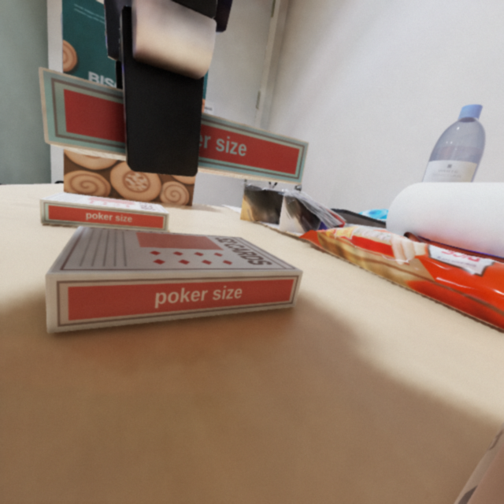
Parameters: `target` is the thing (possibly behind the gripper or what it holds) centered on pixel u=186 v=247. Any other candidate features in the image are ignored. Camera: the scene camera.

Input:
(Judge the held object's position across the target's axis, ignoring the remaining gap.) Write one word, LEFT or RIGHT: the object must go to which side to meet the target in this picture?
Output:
RIGHT
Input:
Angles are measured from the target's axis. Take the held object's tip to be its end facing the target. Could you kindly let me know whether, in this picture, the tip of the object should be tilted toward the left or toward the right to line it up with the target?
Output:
The tip should be tilted toward the left.
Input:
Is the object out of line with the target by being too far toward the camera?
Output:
No
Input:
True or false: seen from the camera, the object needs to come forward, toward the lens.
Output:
True
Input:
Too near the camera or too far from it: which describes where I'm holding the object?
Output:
Too far from it.
